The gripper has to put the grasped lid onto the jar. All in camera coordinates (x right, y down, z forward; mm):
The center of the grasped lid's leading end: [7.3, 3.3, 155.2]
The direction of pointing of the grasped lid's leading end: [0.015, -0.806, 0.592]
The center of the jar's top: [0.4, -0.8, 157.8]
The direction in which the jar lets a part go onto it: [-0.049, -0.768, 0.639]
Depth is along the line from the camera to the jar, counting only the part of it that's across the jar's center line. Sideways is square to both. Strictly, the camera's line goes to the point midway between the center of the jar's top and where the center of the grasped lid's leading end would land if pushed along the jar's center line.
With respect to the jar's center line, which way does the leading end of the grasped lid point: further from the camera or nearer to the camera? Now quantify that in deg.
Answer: Nearer, 3°
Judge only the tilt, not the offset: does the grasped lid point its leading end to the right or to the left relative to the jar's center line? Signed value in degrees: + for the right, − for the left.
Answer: 4
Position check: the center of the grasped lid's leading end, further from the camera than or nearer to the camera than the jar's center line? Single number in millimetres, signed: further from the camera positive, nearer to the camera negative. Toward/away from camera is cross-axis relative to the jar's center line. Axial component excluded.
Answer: 1.2
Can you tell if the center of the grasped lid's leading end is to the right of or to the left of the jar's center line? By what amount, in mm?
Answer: Right, 6.6 mm
